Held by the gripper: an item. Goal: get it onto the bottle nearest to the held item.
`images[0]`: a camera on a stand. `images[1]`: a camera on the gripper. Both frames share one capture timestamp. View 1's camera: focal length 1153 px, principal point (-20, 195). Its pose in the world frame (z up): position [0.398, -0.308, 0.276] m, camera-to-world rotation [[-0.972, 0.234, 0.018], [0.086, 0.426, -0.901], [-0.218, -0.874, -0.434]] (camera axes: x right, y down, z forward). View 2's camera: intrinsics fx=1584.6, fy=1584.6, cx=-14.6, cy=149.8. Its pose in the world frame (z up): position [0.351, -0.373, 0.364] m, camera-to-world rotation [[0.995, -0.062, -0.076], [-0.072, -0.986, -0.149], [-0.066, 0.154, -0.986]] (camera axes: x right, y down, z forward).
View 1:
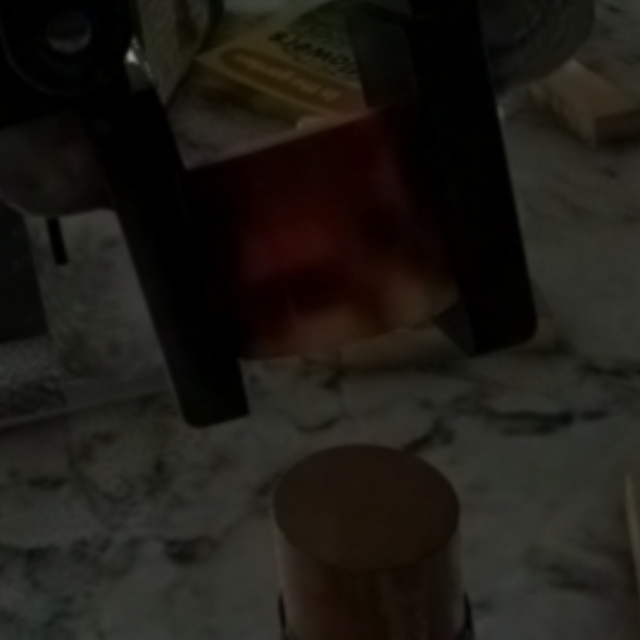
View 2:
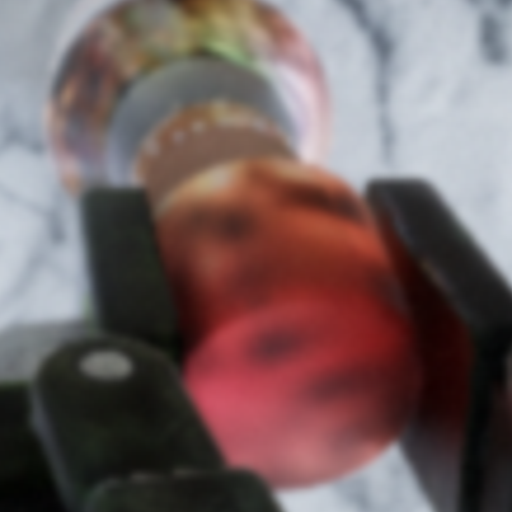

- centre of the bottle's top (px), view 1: (362, 502)
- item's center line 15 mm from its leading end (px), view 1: (297, 187)
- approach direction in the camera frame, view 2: [0.07, -0.15, 0.99]
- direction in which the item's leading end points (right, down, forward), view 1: [0.30, 0.95, 0.02]
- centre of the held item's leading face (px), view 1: (339, 320)
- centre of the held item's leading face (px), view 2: (254, 259)
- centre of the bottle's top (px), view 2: (227, 211)
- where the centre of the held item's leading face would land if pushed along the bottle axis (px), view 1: (357, 503)
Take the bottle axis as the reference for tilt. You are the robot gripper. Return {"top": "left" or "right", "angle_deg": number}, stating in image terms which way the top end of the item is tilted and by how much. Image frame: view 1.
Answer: {"top": "left", "angle_deg": 11}
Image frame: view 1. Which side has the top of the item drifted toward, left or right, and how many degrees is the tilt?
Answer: Left, 11°
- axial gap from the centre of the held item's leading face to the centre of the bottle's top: 26.0 mm
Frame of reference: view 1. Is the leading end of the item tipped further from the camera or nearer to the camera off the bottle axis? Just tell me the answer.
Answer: nearer
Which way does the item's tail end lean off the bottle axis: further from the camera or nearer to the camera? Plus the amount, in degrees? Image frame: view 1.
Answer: 23 degrees further
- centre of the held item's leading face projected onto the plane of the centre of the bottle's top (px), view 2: (232, 211)
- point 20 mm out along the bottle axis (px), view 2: (243, 247)
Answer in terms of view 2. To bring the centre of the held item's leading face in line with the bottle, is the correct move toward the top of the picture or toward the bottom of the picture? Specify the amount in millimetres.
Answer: 0.0 mm
